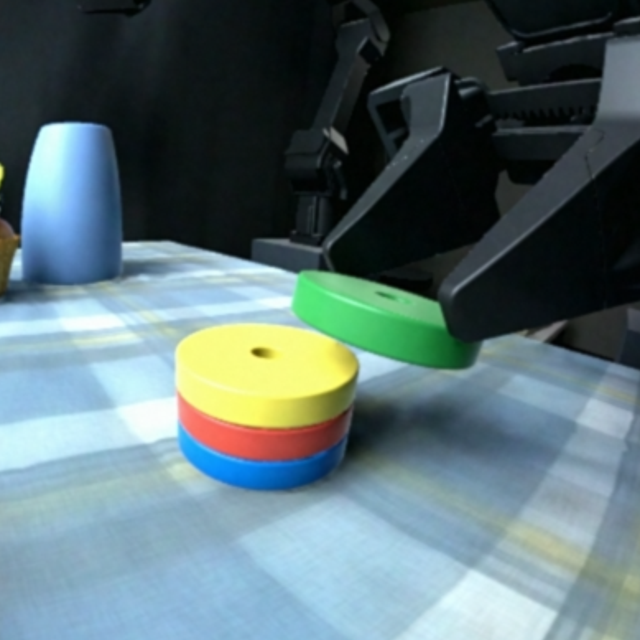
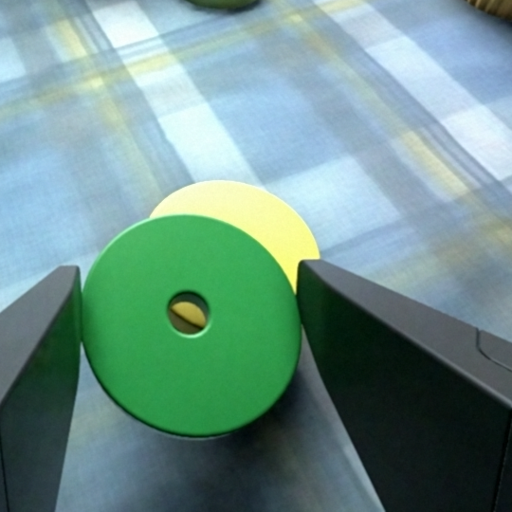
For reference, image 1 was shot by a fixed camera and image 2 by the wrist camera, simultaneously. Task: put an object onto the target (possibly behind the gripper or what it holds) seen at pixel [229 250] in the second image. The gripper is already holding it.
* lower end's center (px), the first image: [384, 331]
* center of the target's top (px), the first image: [268, 351]
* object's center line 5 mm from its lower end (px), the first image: [390, 309]
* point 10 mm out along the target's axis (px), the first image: [271, 310]
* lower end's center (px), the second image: [185, 322]
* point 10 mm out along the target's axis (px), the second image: [235, 228]
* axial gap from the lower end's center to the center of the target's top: 8.8 mm
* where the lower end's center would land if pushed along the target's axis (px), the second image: [182, 339]
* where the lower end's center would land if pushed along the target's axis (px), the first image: [377, 368]

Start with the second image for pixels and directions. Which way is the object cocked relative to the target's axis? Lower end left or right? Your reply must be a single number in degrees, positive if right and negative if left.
-3

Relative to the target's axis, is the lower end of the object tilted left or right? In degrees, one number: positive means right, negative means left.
-3

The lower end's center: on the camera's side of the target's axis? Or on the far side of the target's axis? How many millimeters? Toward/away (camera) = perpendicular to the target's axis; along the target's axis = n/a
camera's side, 25.0 mm

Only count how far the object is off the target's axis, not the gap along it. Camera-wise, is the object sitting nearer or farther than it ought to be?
nearer

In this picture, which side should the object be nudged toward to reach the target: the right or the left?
It should be nudged toward the right.

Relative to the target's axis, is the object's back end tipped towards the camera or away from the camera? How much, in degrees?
towards, 10°

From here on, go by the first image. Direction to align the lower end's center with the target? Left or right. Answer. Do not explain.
left

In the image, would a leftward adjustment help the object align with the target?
Yes

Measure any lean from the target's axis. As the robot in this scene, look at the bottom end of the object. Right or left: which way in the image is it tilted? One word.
left
